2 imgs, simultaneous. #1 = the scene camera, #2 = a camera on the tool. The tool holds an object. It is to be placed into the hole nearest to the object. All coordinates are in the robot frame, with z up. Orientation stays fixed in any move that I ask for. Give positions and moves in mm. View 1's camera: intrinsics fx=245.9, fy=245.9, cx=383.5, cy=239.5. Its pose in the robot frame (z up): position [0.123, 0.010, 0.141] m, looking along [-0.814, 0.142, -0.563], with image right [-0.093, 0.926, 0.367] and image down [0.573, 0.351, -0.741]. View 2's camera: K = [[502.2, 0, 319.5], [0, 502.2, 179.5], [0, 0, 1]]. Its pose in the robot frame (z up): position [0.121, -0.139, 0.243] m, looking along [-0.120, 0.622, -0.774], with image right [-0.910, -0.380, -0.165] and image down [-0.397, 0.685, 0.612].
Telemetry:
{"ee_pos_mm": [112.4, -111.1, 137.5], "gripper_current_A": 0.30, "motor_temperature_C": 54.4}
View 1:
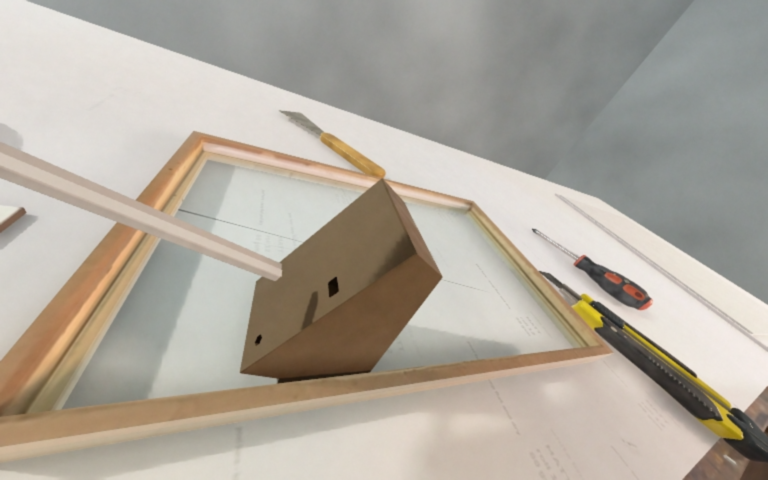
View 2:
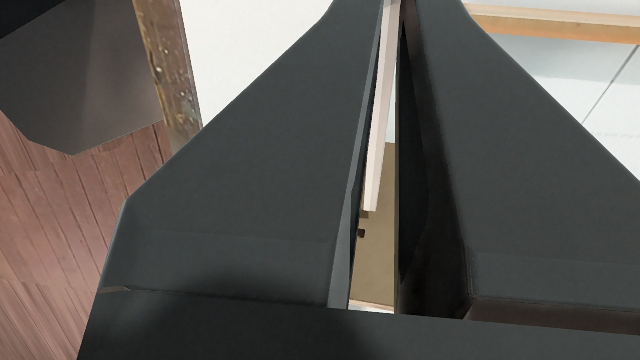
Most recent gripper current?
0.30 A

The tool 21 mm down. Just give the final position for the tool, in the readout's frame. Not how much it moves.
[112.4, -111.1, 116.5]

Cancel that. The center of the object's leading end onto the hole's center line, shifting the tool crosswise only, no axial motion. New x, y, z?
[114.7, -106.0, 144.2]
